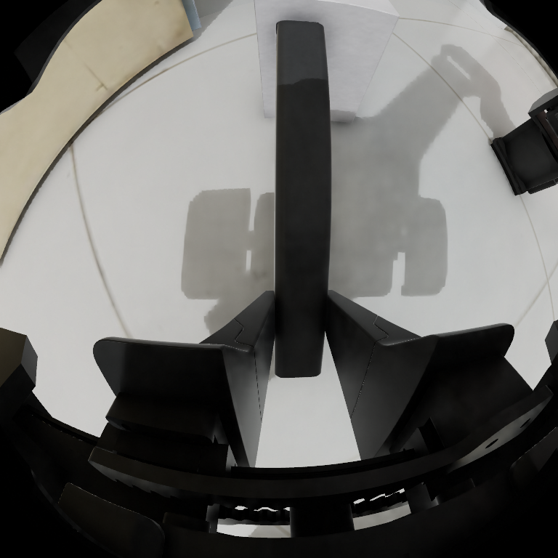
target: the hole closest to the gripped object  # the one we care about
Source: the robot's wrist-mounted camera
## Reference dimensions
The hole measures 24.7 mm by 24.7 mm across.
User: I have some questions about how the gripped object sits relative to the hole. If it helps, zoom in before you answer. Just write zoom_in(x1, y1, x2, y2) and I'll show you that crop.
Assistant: zoom_in(170, 0, 410, 240)
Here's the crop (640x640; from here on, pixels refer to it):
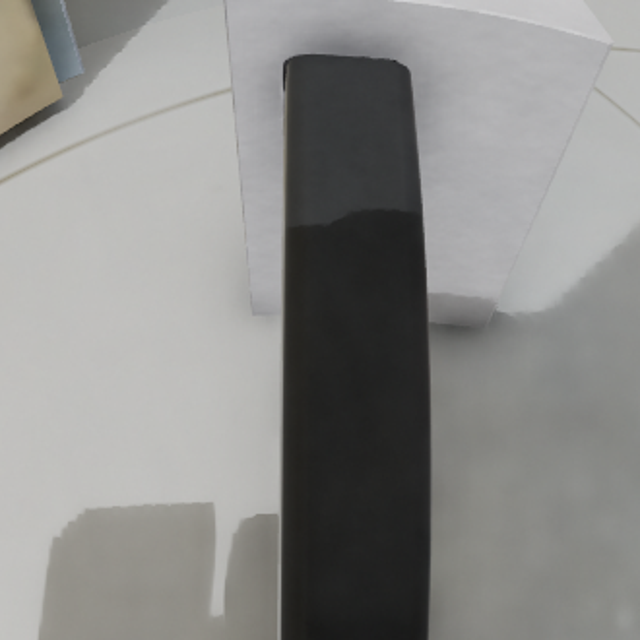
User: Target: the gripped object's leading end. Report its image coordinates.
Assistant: x=344, y=91
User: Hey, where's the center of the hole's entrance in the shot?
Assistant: x=342, y=102
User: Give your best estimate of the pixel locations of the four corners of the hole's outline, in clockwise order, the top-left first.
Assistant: x=279, y=54, x=412, y=61, x=397, y=149, x=281, y=144
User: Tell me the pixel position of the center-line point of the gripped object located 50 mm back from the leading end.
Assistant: x=350, y=293
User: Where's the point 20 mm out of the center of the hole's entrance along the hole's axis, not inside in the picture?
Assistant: x=346, y=152
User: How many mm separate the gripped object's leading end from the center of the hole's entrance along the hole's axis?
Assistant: 4.6 mm
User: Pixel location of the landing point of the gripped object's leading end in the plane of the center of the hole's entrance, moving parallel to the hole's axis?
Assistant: x=343, y=81
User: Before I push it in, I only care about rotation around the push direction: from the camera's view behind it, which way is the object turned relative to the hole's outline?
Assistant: Clockwise
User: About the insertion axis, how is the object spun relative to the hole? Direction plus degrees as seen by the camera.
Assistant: CW 2.5°
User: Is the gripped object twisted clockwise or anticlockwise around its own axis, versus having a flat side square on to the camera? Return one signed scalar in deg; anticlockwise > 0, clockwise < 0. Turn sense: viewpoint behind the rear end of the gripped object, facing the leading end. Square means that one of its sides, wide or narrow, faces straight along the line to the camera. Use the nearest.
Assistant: -7.5
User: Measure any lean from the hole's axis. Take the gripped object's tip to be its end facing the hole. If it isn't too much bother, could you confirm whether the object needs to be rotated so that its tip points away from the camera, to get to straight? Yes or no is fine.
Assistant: Yes
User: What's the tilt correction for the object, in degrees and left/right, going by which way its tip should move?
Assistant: 1.5° left
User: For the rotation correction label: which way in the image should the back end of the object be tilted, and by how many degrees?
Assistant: Right, 1.5°
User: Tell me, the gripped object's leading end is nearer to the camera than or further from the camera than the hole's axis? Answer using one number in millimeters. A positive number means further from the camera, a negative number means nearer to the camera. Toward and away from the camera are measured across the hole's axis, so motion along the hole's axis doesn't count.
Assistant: -5.6
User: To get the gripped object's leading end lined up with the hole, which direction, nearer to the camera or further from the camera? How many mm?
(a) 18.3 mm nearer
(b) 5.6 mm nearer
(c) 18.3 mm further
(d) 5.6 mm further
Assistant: d
